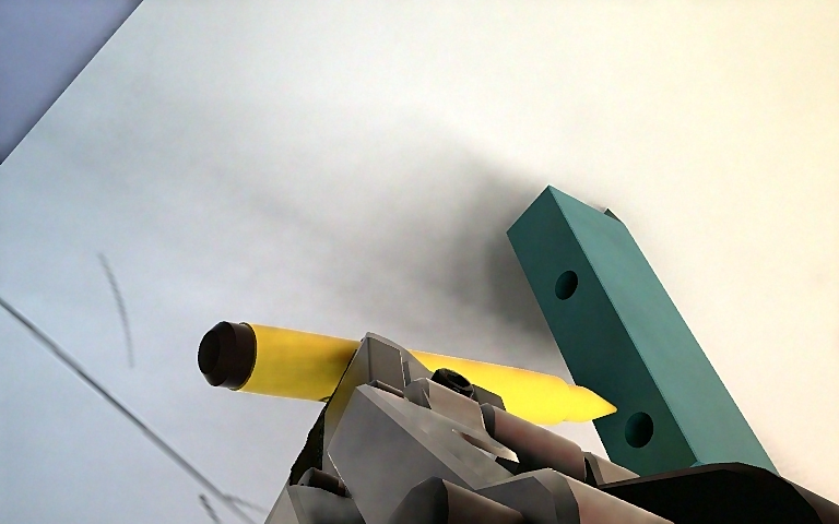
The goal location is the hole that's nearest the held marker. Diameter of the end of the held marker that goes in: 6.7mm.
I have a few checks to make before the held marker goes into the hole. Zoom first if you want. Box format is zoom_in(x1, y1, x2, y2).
zoom_in(480, 310, 690, 520)
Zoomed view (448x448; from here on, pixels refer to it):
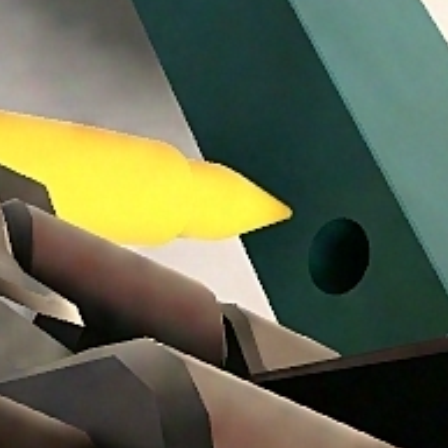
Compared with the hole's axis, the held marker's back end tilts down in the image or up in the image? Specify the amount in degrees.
Down, 7°
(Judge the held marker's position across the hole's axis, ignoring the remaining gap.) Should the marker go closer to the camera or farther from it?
Closer
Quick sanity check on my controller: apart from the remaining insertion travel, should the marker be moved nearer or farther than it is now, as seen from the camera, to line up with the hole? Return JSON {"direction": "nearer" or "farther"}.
{"direction": "nearer"}
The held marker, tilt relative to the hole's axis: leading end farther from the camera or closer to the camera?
Farther
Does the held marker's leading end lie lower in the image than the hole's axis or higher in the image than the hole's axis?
Higher
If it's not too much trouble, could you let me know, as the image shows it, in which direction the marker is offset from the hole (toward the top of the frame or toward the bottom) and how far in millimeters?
Toward the top of the frame, 2.5 mm
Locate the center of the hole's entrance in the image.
(338, 256)
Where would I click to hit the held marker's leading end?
(289, 213)
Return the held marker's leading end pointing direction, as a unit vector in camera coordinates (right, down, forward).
[0.74, 0.19, 0.65]
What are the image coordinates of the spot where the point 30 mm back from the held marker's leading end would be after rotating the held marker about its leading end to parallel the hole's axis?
(77, 138)
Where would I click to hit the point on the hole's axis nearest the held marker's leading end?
(322, 250)
